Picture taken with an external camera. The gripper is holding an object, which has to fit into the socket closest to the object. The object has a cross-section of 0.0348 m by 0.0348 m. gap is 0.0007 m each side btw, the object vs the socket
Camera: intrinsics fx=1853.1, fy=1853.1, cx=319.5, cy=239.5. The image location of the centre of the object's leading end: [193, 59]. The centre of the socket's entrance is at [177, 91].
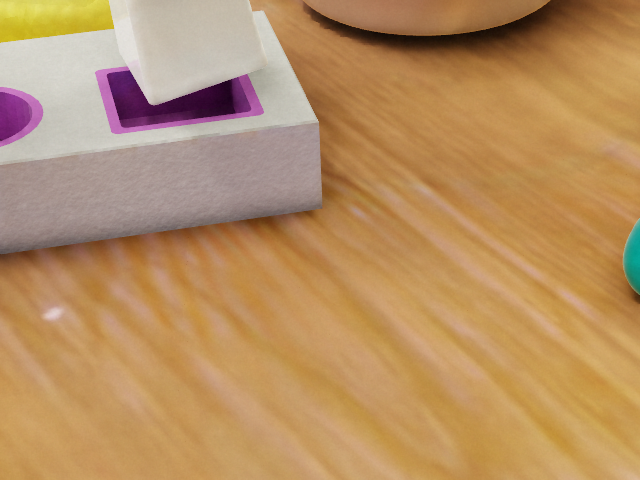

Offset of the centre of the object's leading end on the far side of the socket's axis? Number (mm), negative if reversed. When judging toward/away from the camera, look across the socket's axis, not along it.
+4.0

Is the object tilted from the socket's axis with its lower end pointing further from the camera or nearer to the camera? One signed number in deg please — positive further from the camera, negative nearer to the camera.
+5

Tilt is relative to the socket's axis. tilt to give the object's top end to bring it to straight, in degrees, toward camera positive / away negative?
-5°

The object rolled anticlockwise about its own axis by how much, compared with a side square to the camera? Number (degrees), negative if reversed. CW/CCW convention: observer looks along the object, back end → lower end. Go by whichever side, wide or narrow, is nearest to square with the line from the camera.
+10

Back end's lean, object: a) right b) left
b

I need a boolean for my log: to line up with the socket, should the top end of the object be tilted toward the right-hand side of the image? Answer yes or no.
yes

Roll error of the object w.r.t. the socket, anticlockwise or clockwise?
Anticlockwise

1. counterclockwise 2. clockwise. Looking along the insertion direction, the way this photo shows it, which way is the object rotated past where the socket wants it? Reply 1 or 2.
1

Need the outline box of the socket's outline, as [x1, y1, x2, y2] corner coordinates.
[105, 57, 252, 128]

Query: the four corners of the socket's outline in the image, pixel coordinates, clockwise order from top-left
[105, 73], [229, 57], [252, 111], [121, 128]

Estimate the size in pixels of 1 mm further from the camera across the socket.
1.6

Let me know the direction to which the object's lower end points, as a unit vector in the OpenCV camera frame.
[0.18, 0.79, 0.59]

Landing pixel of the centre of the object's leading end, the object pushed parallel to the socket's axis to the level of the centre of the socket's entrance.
[195, 84]

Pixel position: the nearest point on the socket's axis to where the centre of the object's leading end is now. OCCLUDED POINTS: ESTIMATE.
[175, 67]

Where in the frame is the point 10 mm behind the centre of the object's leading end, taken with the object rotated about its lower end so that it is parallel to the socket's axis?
[190, 27]

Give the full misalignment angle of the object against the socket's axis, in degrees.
10
